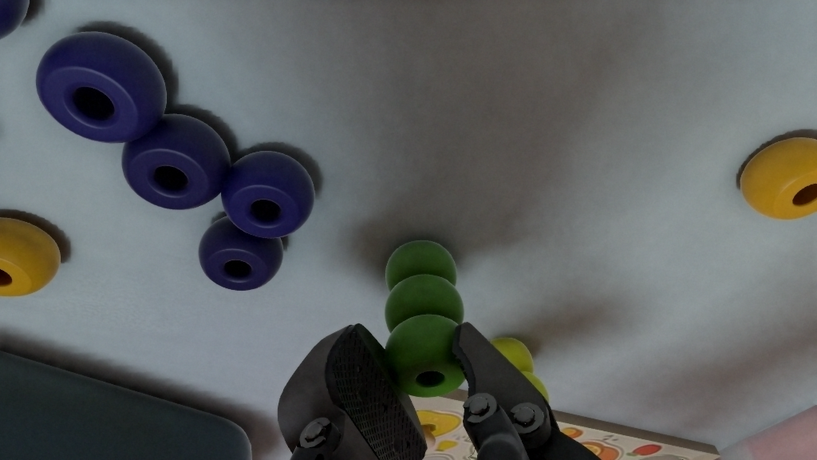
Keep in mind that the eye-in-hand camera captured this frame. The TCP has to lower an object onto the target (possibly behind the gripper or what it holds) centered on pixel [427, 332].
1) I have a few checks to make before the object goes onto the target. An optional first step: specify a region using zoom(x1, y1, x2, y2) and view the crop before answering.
zoom(380, 290, 510, 420)
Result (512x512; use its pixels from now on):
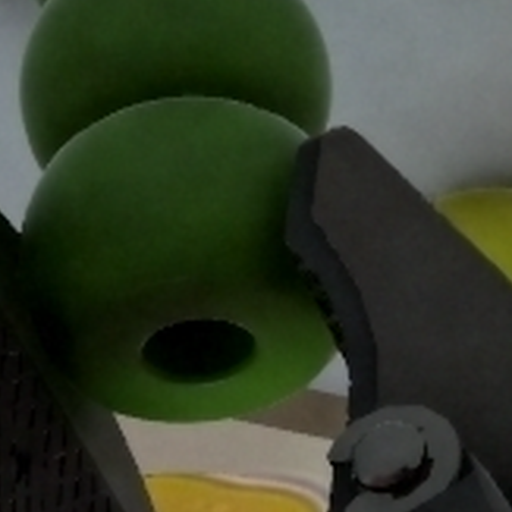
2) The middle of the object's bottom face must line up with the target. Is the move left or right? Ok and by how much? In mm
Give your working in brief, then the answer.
Leading end at [181, 173], target at [186, 168]
Gap along the axis ≈ 1.9 mm
Pushed straight on, it lands at [179, 156]
Its miss has a component of 5.4 px left
Scale that way ≈ 10.52 px/mm
Offset = 5.4 / 10.52 = 0.5 mm
Answer: 0.5 mm right
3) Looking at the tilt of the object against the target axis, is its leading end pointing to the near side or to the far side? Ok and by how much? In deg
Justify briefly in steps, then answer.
If it were straight, the object would be seen about 56° from end-on
It's seen about 54° from end-on
Its tail end leans 56 - 54 = 2° to the near side, so its leading end points to the far side
Answer: 2° to the far side
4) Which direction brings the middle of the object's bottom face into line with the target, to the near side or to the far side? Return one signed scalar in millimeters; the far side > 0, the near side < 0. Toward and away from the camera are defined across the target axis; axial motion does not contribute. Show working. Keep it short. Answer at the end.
Leading end at [181, 173], target at [186, 168]
Gap along the axis ≈ 1.9 mm
Pushed straight on, it lands at [179, 156]
Its miss has a component of 12.4 px to the near side
Scale that way ≈ 6.07 px/mm
Offset = 12.4 / 6.07 = 2.0 mm
Answer: +2.0
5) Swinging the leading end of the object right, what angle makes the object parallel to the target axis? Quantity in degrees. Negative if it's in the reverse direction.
-1
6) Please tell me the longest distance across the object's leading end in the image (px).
274
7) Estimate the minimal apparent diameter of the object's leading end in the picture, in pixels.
166
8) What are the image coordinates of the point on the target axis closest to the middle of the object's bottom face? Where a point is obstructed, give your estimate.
[188, 185]
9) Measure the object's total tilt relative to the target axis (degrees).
2
